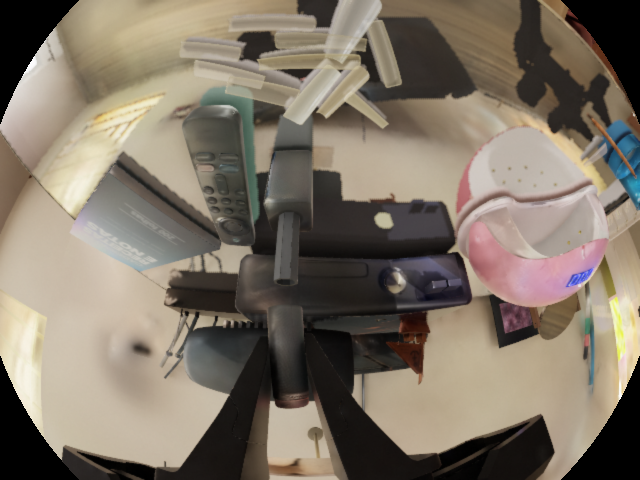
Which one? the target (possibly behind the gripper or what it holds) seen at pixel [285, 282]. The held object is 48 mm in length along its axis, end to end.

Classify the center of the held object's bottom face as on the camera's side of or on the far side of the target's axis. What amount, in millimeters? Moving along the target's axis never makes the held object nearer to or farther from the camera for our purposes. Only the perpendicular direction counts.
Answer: 1.9 mm to the camera's side
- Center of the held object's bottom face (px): [284, 308]
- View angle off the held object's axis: 77°
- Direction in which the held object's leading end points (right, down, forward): [-0.10, -0.87, 0.48]
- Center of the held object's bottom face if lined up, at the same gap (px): [284, 309]
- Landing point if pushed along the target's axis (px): [285, 281]
